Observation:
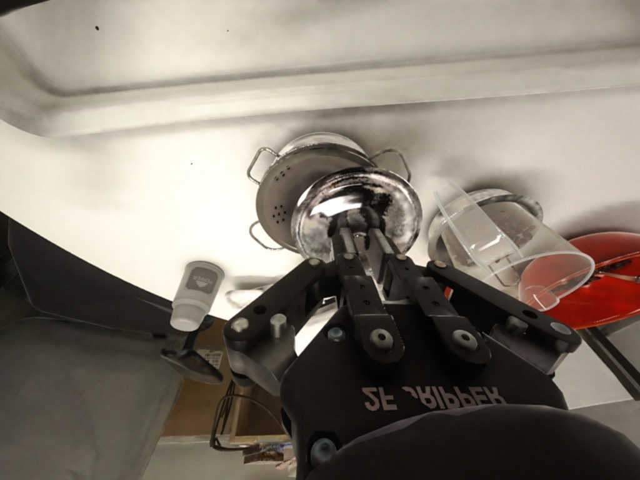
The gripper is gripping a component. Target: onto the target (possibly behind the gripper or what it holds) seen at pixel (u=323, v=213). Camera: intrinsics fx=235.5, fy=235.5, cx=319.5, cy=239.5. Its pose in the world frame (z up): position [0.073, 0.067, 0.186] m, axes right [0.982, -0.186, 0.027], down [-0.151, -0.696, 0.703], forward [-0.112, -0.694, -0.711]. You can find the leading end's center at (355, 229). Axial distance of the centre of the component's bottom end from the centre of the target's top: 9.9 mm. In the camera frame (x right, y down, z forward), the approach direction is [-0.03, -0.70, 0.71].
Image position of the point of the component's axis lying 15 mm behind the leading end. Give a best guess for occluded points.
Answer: (358, 241)

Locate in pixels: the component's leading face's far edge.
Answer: (359, 275)

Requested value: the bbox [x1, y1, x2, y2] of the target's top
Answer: [255, 147, 390, 257]

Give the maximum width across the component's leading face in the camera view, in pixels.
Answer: 133 px

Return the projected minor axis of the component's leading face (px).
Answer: 108 px

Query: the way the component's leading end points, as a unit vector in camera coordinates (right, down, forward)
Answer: [-0.02, -0.60, 0.80]

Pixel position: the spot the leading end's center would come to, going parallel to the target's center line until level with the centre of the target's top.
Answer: (354, 221)

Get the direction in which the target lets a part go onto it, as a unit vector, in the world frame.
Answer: [0.00, 0.00, -1.00]

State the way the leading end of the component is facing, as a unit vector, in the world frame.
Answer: [-0.01, -0.14, -0.99]

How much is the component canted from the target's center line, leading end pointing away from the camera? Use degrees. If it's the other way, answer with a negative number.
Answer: 8

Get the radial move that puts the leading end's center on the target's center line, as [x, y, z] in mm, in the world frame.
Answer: [-22.2, 12.5, 0.0]

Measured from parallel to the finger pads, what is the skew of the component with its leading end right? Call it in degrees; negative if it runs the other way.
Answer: 1

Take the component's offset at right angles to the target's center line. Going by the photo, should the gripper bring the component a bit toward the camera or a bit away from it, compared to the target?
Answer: A bit toward the camera, 11.8 mm.

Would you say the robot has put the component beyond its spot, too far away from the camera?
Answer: Yes

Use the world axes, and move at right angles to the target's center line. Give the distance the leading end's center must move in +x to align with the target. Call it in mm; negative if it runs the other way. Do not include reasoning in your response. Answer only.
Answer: -22.2

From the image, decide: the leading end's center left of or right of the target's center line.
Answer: Right

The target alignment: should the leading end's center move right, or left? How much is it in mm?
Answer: Left, 22.5 mm

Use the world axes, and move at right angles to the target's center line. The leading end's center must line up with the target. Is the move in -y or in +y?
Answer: +y

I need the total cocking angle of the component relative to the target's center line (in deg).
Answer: 8°
